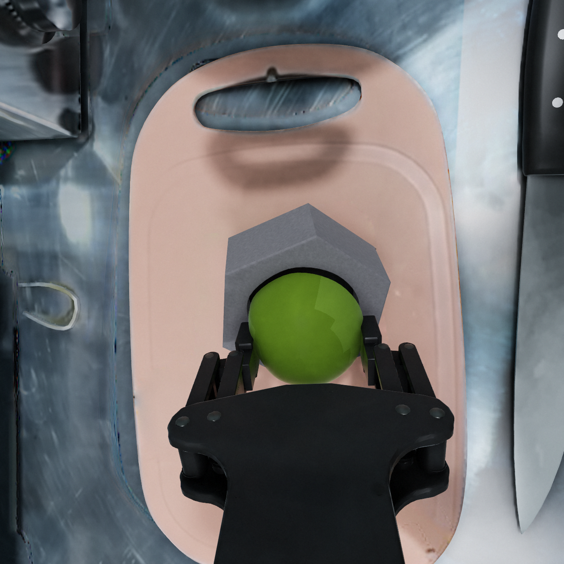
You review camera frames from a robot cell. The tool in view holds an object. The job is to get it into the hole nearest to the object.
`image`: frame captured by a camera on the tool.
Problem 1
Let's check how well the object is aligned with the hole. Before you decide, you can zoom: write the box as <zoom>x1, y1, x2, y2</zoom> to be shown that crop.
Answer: <zoom>210, 210, 400, 400</zoom>
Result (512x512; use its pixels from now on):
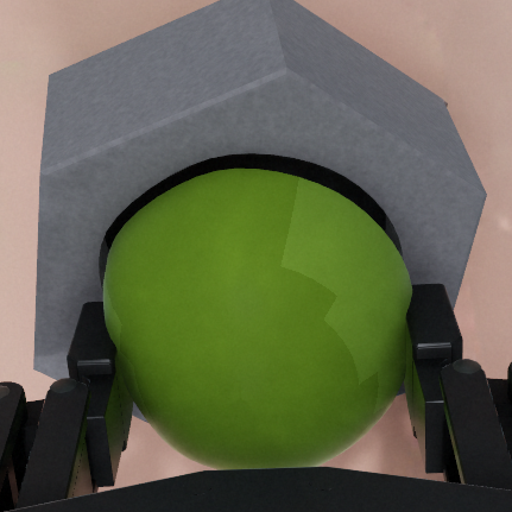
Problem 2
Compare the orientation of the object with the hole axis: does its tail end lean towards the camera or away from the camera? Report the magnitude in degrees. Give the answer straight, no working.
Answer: 8 deg towards
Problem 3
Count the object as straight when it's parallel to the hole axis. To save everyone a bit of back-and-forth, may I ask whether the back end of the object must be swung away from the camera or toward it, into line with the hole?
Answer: Away
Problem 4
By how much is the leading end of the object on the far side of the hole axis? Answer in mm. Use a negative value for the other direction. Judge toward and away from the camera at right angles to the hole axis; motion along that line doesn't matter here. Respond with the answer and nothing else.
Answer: +0.5
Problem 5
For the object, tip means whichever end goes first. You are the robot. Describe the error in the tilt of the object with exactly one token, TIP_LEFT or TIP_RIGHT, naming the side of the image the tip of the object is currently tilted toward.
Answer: TIP_RIGHT
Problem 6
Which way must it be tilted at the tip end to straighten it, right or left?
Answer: left
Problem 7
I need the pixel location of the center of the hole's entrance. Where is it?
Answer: (251, 287)
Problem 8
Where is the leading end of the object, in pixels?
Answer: (257, 310)
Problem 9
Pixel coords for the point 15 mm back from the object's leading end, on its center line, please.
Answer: (252, 361)
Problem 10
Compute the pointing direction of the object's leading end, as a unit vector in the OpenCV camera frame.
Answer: [0.11, -0.47, 0.88]
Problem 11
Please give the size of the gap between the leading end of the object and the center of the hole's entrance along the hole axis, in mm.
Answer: 5.9
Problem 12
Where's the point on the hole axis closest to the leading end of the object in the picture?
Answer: (254, 308)
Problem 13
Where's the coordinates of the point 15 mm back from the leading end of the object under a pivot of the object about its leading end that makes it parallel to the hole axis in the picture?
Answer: (267, 369)
